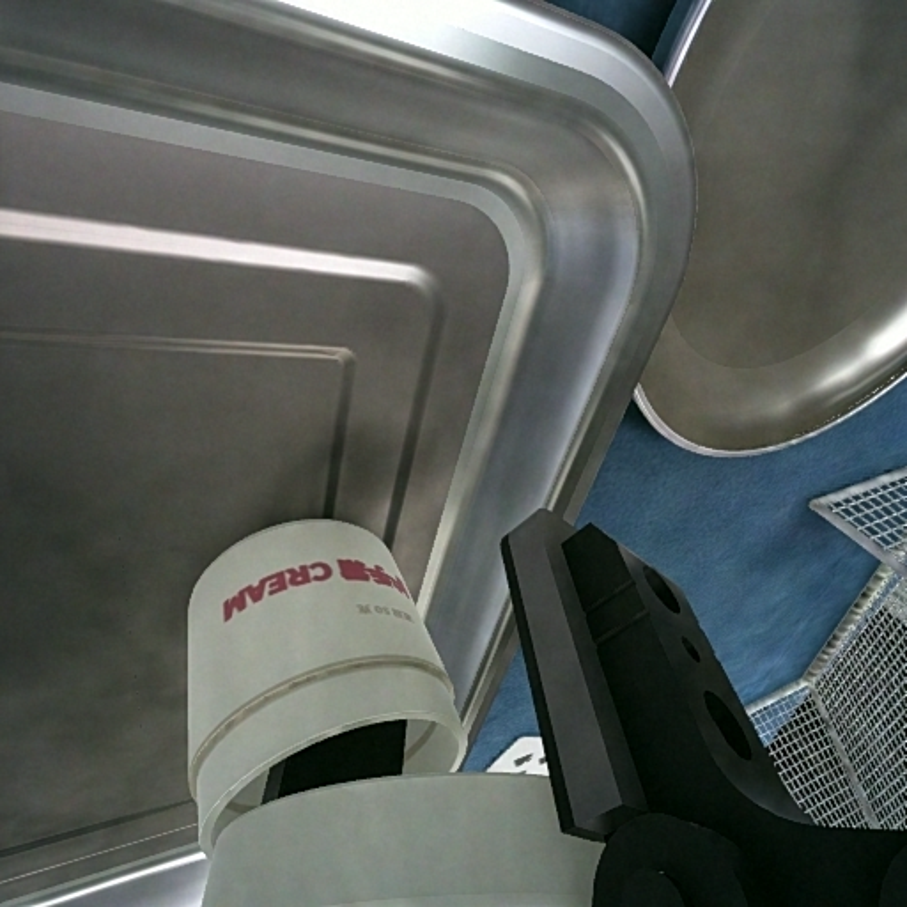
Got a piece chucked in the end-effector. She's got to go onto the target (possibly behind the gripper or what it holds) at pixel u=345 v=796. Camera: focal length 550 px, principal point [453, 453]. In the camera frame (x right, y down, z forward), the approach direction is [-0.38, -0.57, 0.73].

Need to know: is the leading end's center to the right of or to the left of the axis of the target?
Right

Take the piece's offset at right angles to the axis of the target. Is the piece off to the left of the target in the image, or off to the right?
It's off to the right.

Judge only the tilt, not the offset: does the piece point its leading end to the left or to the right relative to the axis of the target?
Right

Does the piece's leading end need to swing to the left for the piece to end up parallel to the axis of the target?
Yes

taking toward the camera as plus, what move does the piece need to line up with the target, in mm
-23 mm

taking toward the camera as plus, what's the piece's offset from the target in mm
+23 mm

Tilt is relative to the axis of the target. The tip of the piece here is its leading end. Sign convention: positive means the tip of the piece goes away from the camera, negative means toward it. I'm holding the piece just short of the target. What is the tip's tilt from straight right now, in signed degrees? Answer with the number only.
-4

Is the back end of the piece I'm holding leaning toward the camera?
No.
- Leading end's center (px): [443, 848]
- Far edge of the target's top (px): [363, 842]
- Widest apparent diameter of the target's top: 291 px
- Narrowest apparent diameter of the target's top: 116 px
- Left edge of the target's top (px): [204, 858]
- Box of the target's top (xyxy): [198, 712, 468, 871]
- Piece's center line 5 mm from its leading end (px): [444, 899]
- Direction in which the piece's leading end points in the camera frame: [-0.04, -0.67, 0.74]
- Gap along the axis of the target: 0.020 m
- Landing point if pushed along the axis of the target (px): [394, 703]
